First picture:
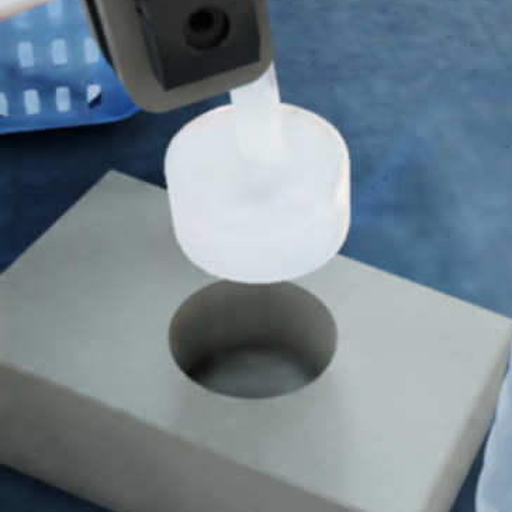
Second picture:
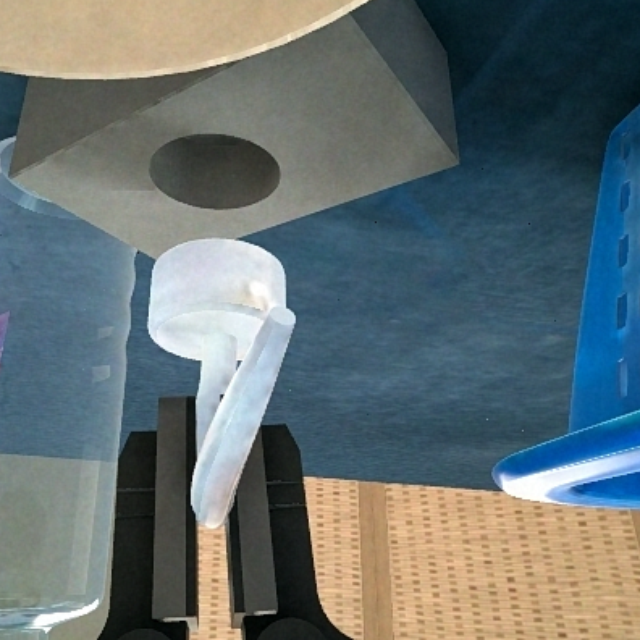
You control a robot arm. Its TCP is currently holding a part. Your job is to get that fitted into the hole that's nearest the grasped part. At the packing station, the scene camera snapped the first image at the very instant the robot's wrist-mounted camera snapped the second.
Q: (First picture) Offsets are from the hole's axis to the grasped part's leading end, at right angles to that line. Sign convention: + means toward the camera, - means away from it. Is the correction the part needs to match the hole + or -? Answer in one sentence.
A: The correction is +.
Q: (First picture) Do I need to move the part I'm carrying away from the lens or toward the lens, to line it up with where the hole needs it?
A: I need to move it toward the lens.
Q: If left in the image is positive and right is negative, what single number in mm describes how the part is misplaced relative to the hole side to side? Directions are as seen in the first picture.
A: -1.6 mm
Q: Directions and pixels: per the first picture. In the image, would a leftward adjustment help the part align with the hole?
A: Yes
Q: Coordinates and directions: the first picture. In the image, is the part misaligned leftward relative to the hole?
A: No
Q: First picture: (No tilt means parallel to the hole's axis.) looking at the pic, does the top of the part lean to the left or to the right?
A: left
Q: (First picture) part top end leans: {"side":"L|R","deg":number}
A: {"side":"L","deg":4.7}
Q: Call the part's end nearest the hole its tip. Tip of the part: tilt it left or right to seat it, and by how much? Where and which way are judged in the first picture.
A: Left by 4.7°
